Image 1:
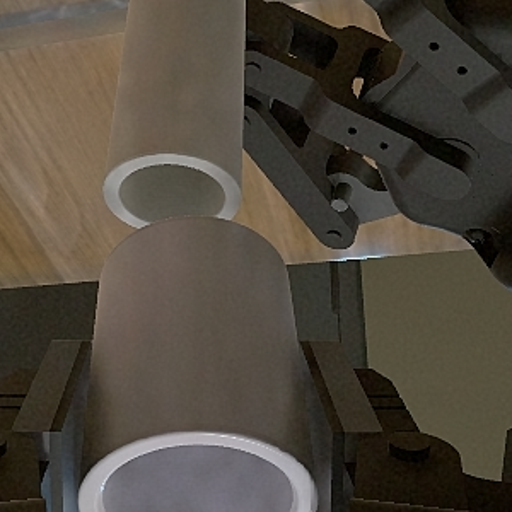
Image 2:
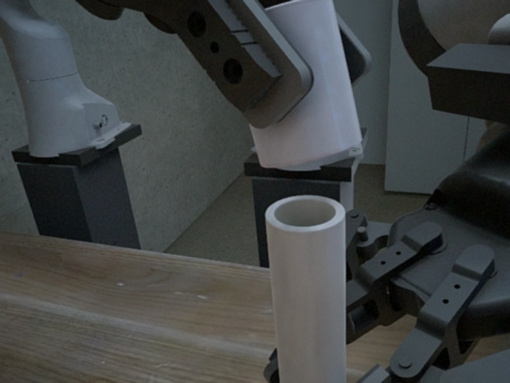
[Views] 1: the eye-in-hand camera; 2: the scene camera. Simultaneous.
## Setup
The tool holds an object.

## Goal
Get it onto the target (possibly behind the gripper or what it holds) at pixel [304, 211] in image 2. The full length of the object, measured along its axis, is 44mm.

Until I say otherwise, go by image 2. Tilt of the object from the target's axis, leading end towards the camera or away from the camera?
Towards
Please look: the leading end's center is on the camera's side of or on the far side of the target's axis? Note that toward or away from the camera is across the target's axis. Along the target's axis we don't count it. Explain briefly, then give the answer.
Image 2: leading end at [310, 152], target at [304, 211]
Image 1: leading end at [194, 286], target at [171, 198]
Let g be the gap along the axis, d the offset away from image 2's camera, and s the offset to the right in image 2
s ≈ 2.6 mm
In image 2 it looks 19.1 mm out along the axis: 0.89 g + 0.46 d = 19.1
In image 1 it looks 5.3 mm across the axis (right is positive): 0.83 d + 0.55 s = 5.3
Solving: g = 19.1 mm, d = 4.7 mm
Answer: Far side
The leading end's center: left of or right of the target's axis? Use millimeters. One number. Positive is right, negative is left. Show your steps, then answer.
Leading end at [310, 152], target at [304, 211]
Gap along the axis ≈ 19.1 mm
Pushed straight on, it lands at [312, 205]
Its miss has a component of 7.8 px right
Scale that way ≈ 2.95 px/mm
Offset = 7.8 / 2.95 = 2.6 mm
Answer: +2.6
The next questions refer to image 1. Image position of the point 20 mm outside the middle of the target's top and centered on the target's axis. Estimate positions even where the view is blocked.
[163, 289]
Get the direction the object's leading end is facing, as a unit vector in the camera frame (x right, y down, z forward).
[0.00, -0.58, 0.81]
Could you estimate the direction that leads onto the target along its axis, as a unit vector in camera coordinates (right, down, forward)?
[0.06, -0.78, 0.63]
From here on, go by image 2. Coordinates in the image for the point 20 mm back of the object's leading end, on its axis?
[296, 92]
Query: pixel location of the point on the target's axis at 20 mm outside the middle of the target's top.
[302, 155]
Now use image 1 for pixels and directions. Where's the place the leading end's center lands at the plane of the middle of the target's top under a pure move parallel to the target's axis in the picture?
[199, 199]
